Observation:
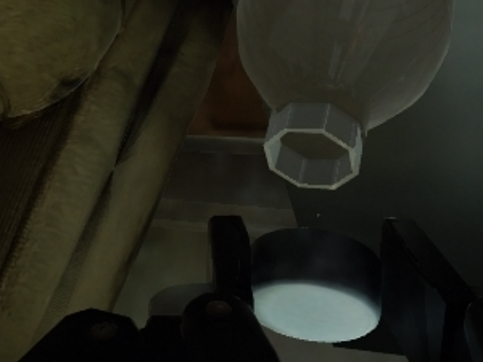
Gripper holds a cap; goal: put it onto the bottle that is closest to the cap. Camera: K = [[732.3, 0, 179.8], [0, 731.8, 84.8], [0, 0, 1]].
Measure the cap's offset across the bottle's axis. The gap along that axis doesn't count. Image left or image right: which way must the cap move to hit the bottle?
Image left
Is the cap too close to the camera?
No.
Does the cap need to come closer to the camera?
Yes.
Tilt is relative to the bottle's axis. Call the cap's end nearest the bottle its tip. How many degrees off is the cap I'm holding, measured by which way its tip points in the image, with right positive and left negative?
-4°
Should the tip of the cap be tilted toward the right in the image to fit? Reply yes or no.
yes
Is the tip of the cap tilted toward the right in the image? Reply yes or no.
no
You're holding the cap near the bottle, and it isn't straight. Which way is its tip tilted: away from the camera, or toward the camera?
toward
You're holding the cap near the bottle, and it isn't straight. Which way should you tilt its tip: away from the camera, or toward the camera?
away
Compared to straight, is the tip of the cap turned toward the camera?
Yes
